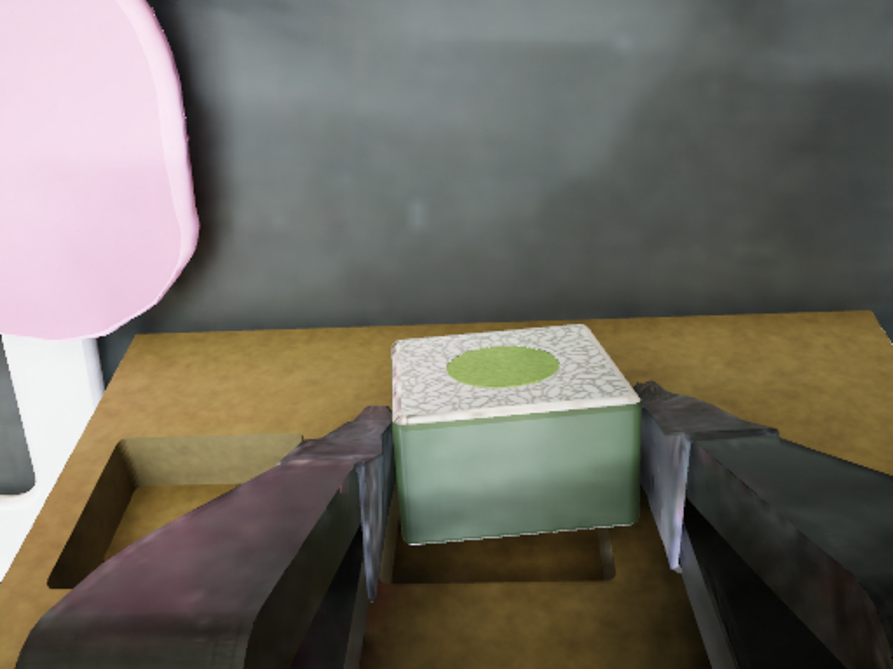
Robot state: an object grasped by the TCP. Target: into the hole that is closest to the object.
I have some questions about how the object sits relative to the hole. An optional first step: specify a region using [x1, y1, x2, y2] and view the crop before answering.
[290, 139, 820, 669]
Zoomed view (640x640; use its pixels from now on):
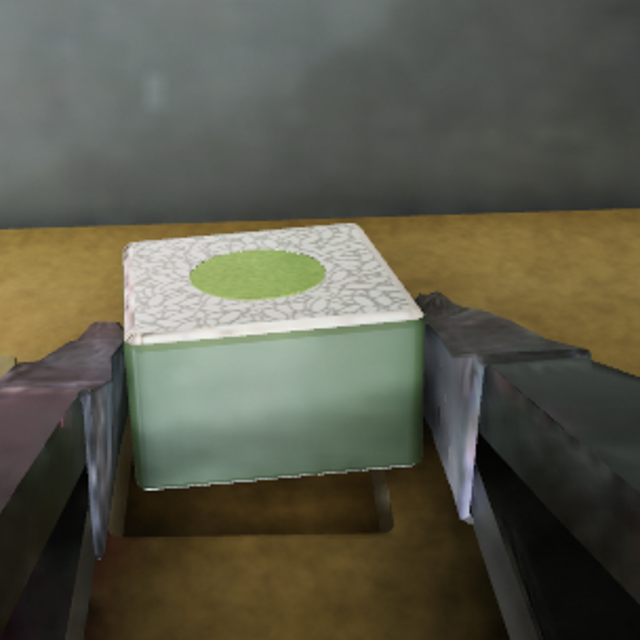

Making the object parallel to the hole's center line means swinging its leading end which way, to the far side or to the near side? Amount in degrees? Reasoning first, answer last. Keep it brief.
If it were straight, the object would be seen about 46° from end-on
It's seen about 58° from end-on
Its tail end leans 58 - 46 = 12° to the far side, so its leading end points to the near side
Final answer: far side, 12°

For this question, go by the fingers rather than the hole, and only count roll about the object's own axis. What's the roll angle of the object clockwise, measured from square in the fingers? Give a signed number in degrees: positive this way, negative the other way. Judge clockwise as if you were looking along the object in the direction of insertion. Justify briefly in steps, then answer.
Across its leading end, its midline runs from (133, 417) to (390, 394)
Square in the fingers, that would run from (133, 410) to (392, 400)
So it's rolled about 5° counterclockwise
Final answer: -5

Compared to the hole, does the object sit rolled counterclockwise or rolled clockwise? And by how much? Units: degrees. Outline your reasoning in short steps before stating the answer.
Across its leading end, its midline runs from (133, 417) to (390, 394)
Matched to the hole, that would run from (133, 409) to (393, 402)
So it's rolled about 7° counterclockwise
Final answer: counterclockwise, 7°

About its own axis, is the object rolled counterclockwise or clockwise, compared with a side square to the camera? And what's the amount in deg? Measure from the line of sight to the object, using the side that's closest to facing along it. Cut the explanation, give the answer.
counterclockwise, 7°

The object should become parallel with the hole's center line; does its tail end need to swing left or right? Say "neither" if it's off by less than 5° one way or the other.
neither

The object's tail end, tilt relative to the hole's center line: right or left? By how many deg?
0°

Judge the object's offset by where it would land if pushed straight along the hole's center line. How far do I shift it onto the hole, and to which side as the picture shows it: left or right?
2.4 mm to the left
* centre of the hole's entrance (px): (247, 433)
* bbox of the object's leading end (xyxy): [129, 335, 424, 494]
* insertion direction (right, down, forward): [0.06, 0.82, 0.57]
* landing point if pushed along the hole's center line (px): (263, 432)
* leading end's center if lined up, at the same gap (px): (246, 406)
